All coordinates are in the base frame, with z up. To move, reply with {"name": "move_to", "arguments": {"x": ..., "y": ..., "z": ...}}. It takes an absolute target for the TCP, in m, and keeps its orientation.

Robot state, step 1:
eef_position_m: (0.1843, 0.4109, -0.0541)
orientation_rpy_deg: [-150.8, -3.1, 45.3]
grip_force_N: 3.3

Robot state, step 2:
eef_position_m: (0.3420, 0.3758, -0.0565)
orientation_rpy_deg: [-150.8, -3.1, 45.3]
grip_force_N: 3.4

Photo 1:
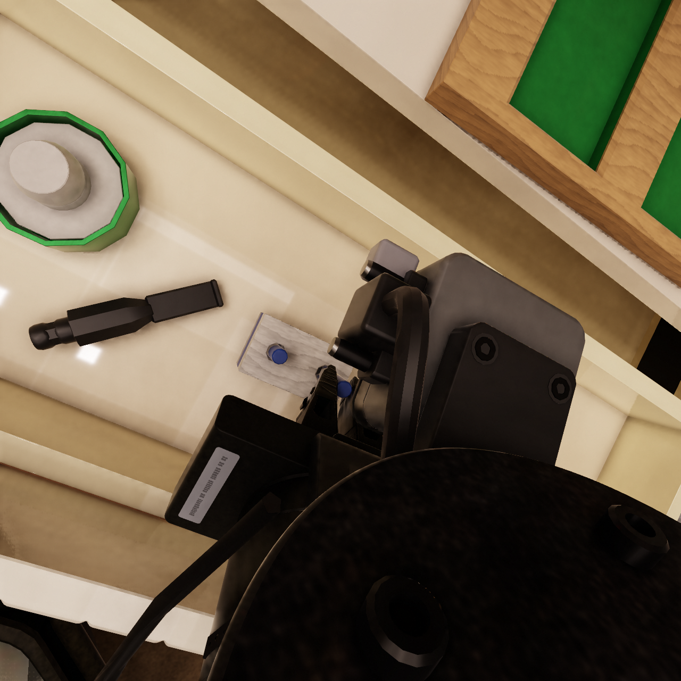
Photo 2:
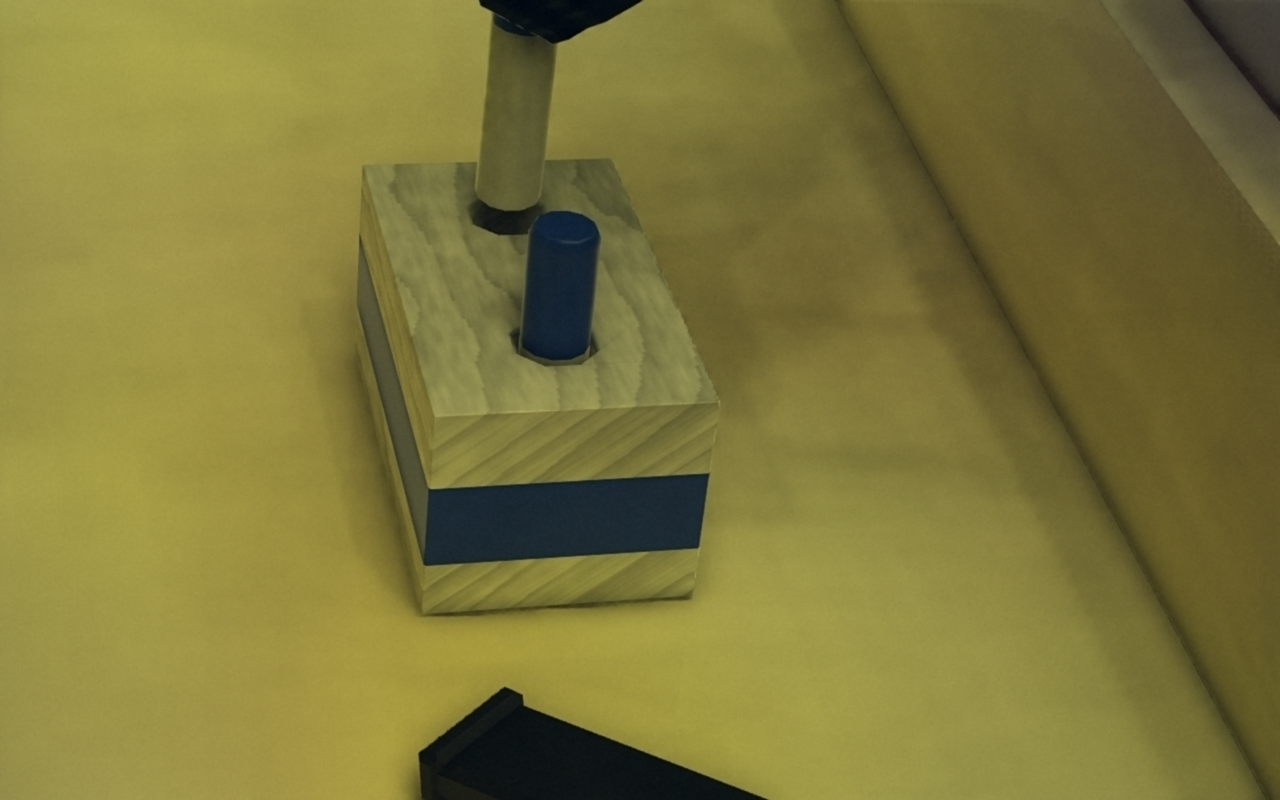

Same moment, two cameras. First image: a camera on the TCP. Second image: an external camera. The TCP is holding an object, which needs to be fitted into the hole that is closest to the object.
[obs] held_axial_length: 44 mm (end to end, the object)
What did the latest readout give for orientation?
[-150.8, -3.1, 45.3]
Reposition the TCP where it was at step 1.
{"name": "move_to", "arguments": {"x": 0.1843, "y": 0.4109, "z": -0.0541}}
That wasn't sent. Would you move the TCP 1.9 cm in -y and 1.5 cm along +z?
{"name": "move_to", "arguments": {"x": 0.3420, "y": 0.3568, "z": -0.0415}}
